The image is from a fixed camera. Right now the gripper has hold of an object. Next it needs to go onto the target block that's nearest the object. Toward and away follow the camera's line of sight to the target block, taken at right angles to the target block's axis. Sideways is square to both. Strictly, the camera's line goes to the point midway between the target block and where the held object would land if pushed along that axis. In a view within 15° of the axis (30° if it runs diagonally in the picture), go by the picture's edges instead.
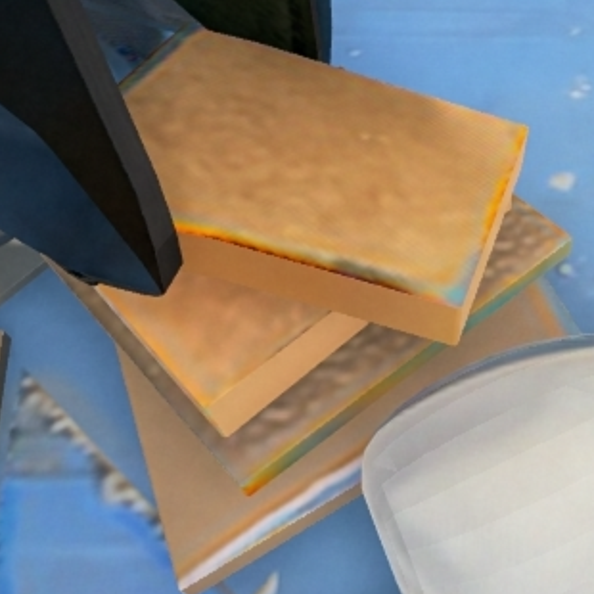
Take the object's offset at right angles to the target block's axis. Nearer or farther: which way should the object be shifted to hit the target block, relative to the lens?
Farther
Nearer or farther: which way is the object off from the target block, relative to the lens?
Nearer
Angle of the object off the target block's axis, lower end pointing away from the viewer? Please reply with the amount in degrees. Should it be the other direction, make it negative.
-2
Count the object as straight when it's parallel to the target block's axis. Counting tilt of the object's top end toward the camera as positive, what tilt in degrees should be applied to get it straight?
2°
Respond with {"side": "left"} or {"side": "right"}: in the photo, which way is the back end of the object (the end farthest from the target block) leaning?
{"side": "right"}
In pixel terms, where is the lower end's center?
(303, 192)
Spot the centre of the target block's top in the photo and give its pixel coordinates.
(302, 206)
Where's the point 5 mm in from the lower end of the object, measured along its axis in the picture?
(300, 166)
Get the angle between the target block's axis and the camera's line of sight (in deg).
42°
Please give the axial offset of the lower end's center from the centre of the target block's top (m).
0.0057 m
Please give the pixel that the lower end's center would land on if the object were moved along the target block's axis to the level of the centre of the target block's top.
(311, 219)
